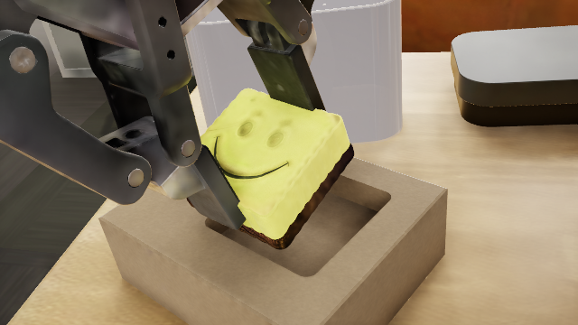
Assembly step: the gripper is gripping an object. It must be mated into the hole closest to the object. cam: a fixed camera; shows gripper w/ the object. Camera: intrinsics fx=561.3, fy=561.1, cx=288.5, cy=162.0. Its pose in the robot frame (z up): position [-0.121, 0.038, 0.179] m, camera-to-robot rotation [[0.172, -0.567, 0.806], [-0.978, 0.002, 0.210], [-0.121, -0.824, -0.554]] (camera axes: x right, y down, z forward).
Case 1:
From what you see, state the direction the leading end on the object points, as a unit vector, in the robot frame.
[0.27, -0.12, -0.95]
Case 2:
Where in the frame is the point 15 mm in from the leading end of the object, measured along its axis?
(259,155)
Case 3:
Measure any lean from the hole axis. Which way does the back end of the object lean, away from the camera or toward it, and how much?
Toward the camera, 14 degrees.
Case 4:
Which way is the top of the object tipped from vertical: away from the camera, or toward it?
toward
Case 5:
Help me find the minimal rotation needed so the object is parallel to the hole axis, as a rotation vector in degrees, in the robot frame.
[7, 16, 0]
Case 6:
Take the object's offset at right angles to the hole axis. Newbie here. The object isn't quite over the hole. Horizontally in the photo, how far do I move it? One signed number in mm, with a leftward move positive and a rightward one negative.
-9 mm
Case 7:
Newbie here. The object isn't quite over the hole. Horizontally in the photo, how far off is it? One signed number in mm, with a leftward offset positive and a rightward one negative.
+9 mm
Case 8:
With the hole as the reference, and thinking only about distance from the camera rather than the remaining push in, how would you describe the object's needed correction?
Closer to the camera
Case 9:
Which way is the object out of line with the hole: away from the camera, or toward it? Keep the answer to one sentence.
It is out of line away from the camera.
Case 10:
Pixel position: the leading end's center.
(271,179)
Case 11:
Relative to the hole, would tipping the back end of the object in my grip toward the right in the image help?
Yes
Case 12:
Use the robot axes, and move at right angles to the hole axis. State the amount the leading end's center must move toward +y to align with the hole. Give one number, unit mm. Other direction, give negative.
-10
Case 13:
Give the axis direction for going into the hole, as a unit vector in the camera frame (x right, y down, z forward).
[0.12, 0.82, 0.55]
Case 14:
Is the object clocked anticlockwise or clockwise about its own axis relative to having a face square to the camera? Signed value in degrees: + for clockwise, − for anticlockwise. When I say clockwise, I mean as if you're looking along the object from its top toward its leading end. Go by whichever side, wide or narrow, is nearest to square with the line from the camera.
-32
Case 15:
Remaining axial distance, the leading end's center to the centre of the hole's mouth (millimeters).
13 mm
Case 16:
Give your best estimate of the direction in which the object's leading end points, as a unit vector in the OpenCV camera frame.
[0.28, 0.63, 0.72]
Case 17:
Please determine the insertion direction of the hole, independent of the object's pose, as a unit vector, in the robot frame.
[0.00, 0.00, -1.00]
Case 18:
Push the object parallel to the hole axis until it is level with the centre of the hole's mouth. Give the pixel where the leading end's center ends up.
(275,203)
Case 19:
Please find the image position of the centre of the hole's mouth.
(297,209)
